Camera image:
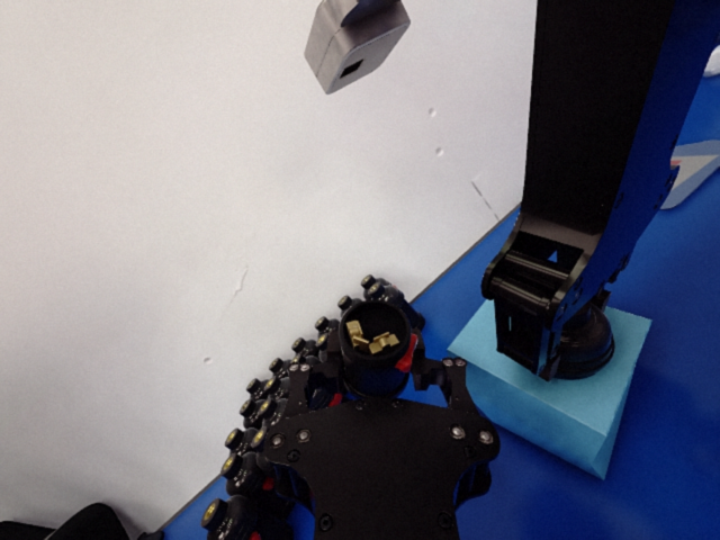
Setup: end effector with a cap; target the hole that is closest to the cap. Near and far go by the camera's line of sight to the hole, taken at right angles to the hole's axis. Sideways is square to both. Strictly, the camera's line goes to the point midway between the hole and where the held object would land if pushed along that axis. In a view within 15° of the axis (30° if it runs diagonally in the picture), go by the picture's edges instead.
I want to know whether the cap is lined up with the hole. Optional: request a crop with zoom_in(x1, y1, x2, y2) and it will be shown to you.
zoom_in(470, 250, 650, 430)
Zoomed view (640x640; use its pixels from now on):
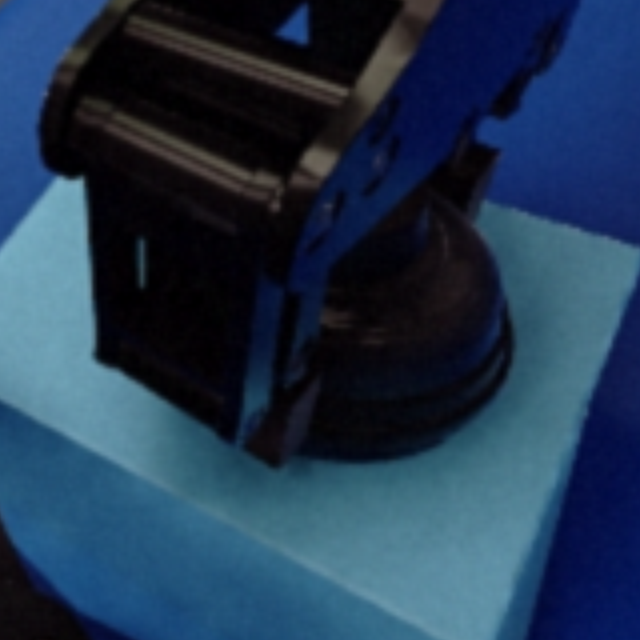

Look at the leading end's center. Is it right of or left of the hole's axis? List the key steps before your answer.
Leading end at (328, 326), hole at (304, 330)
Gap along the axis ≈ 1.7 mm
Pushed straight in, it lands at (326, 333)
Its miss has a component of 22.8 px right
Scale that way ≈ 8.17 px/mm
Offset = 22.8 / 8.17 = 2.8 mm
=> Right

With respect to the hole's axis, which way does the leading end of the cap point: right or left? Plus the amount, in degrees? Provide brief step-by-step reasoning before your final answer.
Leading end at (328, 326)
10 mm back along its center line: (331, 283)
If it were straight, that would be at (338, 284)
The difference has a component of 7.0 px left
At about 8.6 px/mm, that's 7.0 / 8.6 = 0.8 mm
Its rear end leans asin(0.8 / 10) = 5° that way, so its leading end points right
=> Right, 5°
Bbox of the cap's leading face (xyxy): [171, 222, 510, 451]
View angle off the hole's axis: 38°
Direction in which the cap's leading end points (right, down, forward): [0.34, 0.76, 0.56]
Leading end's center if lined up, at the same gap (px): (305, 323)
